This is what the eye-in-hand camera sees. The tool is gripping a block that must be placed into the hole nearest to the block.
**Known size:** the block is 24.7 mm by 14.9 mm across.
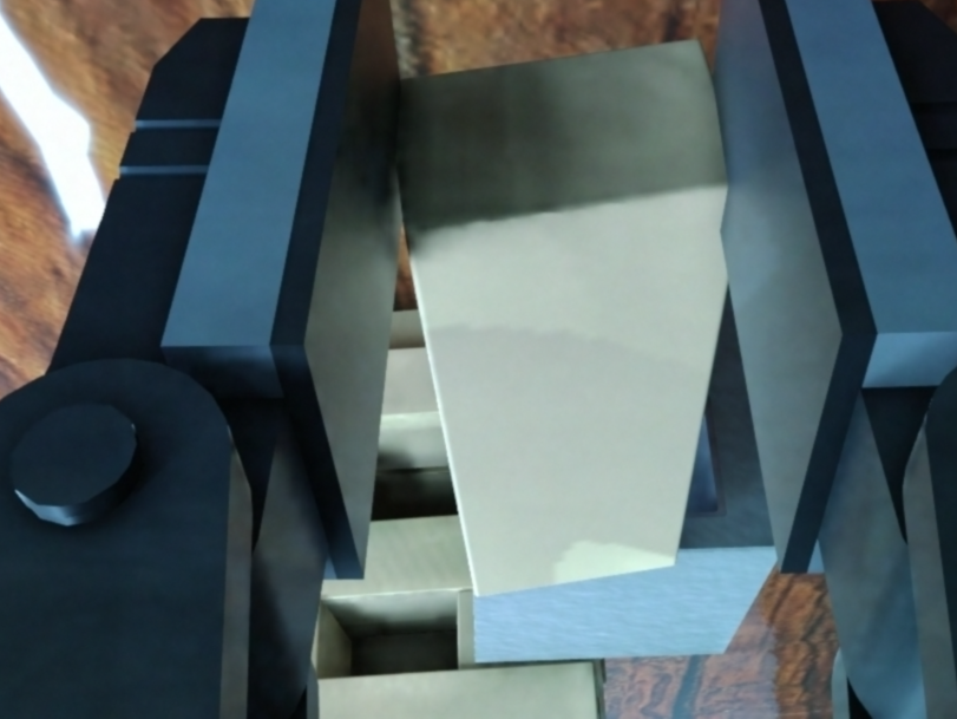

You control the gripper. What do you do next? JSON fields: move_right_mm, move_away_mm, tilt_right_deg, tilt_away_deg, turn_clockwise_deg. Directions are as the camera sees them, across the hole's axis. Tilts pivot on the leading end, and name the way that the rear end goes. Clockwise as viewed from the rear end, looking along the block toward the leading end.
{"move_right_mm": 4.5, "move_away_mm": 15.6, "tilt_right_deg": 4, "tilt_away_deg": 0, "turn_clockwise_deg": 6}

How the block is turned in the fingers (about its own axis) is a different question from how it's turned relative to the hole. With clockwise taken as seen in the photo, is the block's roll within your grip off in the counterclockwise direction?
Yes
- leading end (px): (566, 524)
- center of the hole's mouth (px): (613, 456)
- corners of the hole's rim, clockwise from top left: (514, 403), (702, 398), (718, 511), (519, 518)
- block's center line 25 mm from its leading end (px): (564, 433)
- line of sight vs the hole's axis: 25°
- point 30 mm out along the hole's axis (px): (636, 348)
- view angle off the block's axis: 23°
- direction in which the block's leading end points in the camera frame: [0.04, 0.57, 0.82]

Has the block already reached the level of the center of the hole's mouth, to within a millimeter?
no
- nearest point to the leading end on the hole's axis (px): (621, 421)
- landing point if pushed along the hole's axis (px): (561, 555)
